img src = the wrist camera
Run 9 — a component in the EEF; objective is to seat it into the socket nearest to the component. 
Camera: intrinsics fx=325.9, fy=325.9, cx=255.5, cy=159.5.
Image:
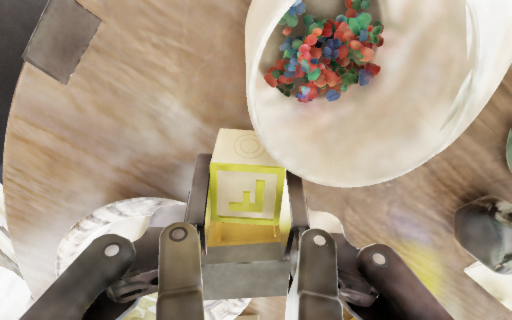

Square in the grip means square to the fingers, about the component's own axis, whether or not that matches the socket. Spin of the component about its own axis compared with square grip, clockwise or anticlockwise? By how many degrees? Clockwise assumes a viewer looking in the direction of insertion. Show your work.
Across its leading end, its midline runs from (215, 198) to (277, 203)
Square in the fingers, that would run from (215, 199) to (277, 201)
So it's rolled about 3° clockwise
So: 3 degrees clockwise

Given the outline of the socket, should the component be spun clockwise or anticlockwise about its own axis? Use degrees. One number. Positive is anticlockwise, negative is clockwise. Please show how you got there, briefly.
Across its leading end, its midline runs from (215, 198) to (277, 203)
Matched to the socket, that would run from (215, 199) to (277, 202)
So it's rolled about 2° clockwise
So: 2

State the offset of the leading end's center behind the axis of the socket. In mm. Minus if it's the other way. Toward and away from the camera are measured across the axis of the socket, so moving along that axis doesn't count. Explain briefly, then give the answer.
Leading end at (246, 200), socket at (245, 216)
Gap along the axis ≈ 19.3 mm
Pushed straight in, it lands at (250, 231)
Its miss has a component of 15.3 px toward the viewer
Scale that way ≈ 1.36 px/mm
Offset = 15.3 / 1.36 = 11.2 mm
So: -11.2

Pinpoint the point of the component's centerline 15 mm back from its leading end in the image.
(248, 174)

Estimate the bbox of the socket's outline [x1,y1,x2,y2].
[213, 195, 275, 241]

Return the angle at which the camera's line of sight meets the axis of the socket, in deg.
49

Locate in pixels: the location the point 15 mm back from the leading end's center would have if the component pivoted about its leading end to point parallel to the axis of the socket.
(243, 174)

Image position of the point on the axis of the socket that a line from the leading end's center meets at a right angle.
(241, 187)
